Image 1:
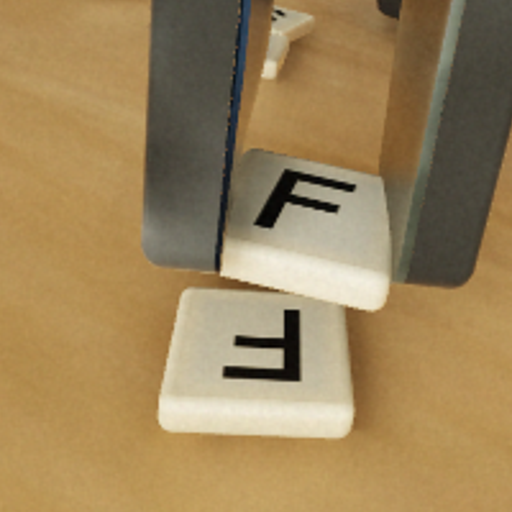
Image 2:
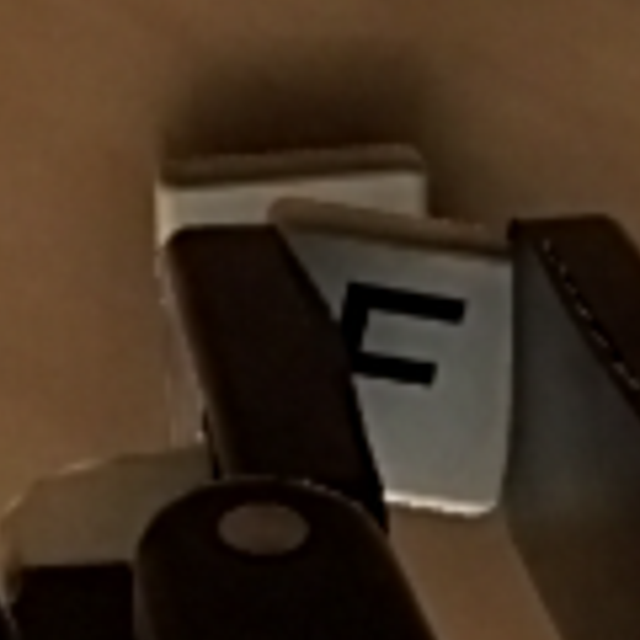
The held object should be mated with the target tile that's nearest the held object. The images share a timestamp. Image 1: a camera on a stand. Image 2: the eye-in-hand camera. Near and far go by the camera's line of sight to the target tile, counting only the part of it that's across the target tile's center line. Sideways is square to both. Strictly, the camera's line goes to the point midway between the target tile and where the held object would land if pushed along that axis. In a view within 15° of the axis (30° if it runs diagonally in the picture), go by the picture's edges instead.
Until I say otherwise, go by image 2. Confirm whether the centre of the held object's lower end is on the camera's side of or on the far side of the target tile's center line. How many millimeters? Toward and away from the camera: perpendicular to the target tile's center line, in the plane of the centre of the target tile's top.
0 mm
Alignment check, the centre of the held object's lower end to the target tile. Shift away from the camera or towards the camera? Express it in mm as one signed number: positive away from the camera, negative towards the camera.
0
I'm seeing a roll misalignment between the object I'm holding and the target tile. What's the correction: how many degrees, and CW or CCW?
15° CCW
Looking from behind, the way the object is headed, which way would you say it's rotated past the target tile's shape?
Clockwise.
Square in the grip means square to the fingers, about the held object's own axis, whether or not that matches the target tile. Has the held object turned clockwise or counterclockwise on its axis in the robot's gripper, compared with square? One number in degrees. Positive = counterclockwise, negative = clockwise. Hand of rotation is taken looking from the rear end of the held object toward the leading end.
-12
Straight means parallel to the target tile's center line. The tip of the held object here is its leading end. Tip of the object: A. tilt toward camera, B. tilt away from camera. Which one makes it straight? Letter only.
B
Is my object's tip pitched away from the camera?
No.
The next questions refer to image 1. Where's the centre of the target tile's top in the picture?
[262, 341]
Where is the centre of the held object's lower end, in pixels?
[304, 238]
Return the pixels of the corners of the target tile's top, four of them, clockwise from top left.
[181, 281], [345, 291], [358, 413], [155, 404]
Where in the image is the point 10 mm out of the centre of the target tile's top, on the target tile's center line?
[270, 263]
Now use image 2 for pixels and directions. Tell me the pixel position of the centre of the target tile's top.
[299, 295]
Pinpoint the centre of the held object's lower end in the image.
[377, 341]
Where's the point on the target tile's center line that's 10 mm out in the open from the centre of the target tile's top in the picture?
[323, 355]
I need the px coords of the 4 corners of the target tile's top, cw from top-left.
[157, 177], [431, 157], [437, 410], [169, 430]
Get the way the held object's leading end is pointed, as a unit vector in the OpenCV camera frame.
[-0.03, -0.27, 0.96]
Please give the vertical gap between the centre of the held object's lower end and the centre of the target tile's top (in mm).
12 mm
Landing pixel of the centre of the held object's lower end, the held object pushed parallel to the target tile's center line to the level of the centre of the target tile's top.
[343, 269]
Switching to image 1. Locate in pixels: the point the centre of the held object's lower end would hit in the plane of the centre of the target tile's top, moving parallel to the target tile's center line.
[292, 332]
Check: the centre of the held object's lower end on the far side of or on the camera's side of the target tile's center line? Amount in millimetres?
Far side, 2 mm
